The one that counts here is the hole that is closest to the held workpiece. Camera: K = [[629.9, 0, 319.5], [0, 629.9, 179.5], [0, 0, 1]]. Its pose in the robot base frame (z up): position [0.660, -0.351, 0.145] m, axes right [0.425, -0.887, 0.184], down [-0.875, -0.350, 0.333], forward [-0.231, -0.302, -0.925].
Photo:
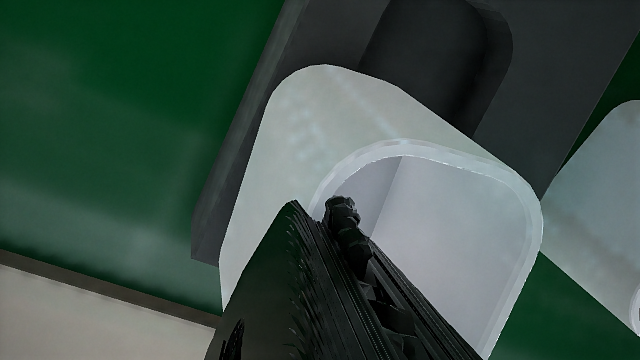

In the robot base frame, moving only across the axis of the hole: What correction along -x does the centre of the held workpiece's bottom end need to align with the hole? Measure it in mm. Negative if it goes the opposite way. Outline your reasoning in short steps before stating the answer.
Move right ≈ 20.9 mm, along [0.43, -0.90, 0.00]
Move down in the image ≈ -11.7 mm, along [-0.90, -0.43, 0.00]
x: 20.9 × 0.43 + -11.7 × -0.9 = 19.5 mm
Answer: -19.5
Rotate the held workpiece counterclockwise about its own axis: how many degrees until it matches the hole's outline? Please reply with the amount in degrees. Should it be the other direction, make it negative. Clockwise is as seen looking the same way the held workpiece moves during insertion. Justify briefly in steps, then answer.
Across its leading end, its midline runs from (242, 177) to (386, 213)
Matched to the hole, that would run from (245, 168) to (383, 221)
So it's rolled about 7° counterclockwise
Answer: -7
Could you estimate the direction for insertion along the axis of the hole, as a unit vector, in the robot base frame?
[0.00, 0.00, -1.00]
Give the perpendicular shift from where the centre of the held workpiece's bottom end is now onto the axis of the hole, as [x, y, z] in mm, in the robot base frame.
[19.6, -13.8, 0.0]
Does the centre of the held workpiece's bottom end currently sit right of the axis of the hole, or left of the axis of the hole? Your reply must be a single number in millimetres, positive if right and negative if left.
-20.9
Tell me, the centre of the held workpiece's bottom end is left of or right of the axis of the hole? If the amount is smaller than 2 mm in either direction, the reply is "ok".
left
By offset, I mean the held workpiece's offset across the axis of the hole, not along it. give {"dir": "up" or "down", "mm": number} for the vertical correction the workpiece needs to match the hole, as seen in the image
{"dir": "up", "mm": 11.7}
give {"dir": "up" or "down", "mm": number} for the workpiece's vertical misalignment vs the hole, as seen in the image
{"dir": "down", "mm": 11.7}
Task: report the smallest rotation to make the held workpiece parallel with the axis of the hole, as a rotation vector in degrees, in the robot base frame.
[-1, 1, 0]
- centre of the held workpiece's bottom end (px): (317, 196)
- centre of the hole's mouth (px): (414, 108)
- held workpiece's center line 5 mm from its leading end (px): (322, 207)
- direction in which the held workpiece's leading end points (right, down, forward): [-0.19, -0.35, 0.92]
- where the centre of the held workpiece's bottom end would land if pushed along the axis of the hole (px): (305, 173)
